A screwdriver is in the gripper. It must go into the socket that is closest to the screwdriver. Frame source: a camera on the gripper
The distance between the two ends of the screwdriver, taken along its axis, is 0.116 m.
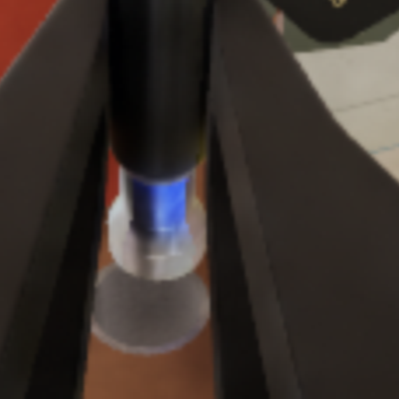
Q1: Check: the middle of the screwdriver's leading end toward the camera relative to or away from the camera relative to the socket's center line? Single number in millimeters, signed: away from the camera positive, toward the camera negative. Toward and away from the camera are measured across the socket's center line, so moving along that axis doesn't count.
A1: -6.0

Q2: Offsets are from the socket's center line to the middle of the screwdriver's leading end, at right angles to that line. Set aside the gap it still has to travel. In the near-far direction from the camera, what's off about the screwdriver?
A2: It's too near the camera.

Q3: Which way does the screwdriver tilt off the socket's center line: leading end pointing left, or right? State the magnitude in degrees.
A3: left, 3°

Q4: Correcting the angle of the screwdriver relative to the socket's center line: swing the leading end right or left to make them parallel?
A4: right

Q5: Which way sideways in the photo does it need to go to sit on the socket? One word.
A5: left

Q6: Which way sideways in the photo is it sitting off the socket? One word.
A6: right

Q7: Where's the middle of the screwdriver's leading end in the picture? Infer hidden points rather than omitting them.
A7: (157, 245)

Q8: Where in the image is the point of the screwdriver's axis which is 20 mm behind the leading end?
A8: (158, 157)

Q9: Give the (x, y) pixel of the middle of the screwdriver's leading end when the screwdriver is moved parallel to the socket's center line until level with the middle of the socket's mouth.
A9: (166, 334)

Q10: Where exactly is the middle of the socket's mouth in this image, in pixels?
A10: (146, 303)

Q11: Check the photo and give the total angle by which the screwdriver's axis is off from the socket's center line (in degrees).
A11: 3°
